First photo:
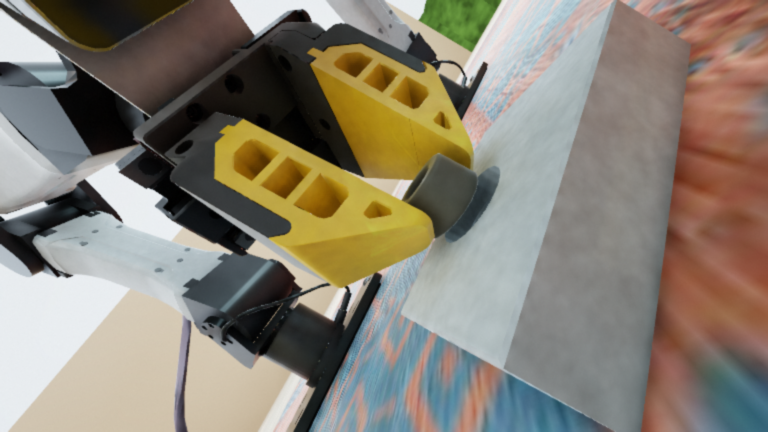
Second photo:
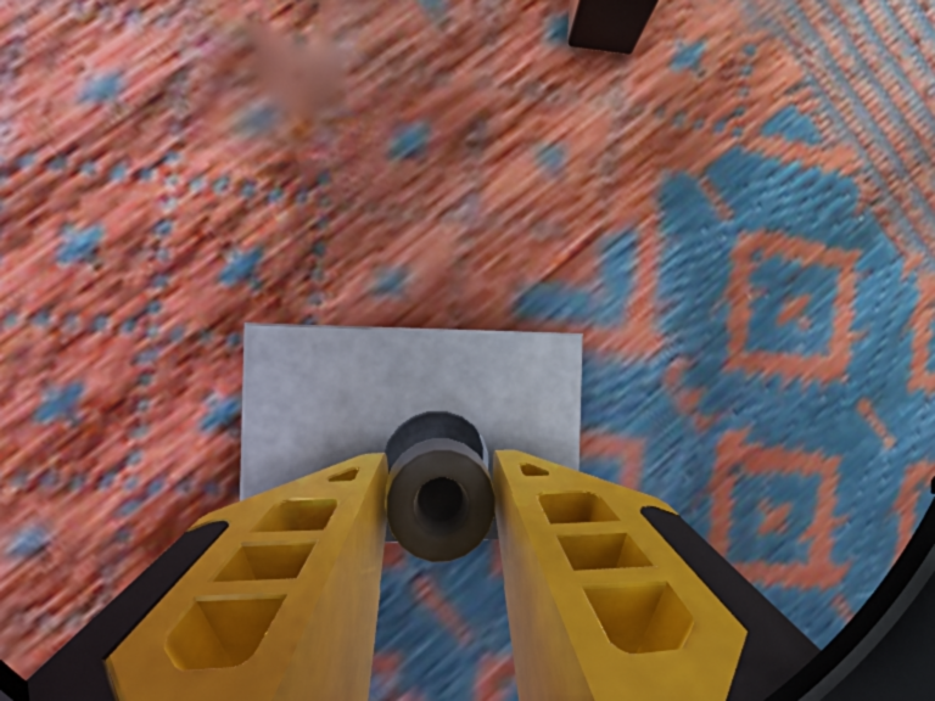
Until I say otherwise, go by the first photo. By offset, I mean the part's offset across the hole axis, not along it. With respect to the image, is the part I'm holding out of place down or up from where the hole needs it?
down
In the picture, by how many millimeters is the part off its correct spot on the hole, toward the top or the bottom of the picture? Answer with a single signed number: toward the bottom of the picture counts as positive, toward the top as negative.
+3 mm
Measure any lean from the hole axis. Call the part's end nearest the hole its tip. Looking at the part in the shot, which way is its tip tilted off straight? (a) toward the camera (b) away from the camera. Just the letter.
b
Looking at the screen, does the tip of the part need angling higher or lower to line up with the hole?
Higher
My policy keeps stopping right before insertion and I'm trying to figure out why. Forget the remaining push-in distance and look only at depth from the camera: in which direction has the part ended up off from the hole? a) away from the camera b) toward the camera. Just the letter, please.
a
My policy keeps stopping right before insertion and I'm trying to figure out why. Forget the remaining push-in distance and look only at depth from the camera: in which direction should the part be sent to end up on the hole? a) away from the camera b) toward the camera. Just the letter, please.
b
